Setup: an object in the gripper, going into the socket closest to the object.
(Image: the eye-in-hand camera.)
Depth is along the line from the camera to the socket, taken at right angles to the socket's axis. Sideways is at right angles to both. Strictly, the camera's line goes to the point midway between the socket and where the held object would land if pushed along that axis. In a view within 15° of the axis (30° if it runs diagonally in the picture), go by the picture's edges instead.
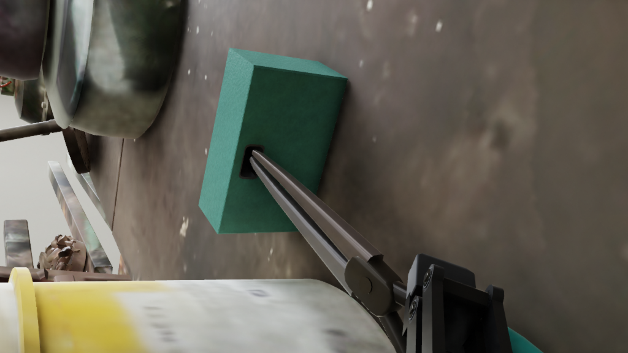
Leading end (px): (252, 155)
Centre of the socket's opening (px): (251, 161)
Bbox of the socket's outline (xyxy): [239, 145, 263, 177]
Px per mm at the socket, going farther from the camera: 1.8
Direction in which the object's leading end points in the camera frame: [-0.56, -0.54, 0.62]
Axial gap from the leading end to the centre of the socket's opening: 4.7 mm
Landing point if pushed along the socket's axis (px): (248, 151)
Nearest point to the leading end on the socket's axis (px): (255, 166)
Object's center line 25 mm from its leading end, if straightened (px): (276, 179)
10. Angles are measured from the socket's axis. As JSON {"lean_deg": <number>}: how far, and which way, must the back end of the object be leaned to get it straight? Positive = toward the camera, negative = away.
{"lean_deg": 12.1}
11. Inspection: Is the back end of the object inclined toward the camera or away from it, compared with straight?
The back end is inclined 12.1° away from the camera.
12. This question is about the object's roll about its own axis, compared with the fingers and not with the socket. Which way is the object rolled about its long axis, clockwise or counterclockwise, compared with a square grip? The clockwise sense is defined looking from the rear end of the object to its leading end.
Clockwise
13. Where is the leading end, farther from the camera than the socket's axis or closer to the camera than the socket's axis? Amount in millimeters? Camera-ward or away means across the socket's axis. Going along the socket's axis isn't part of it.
5.4 mm closer
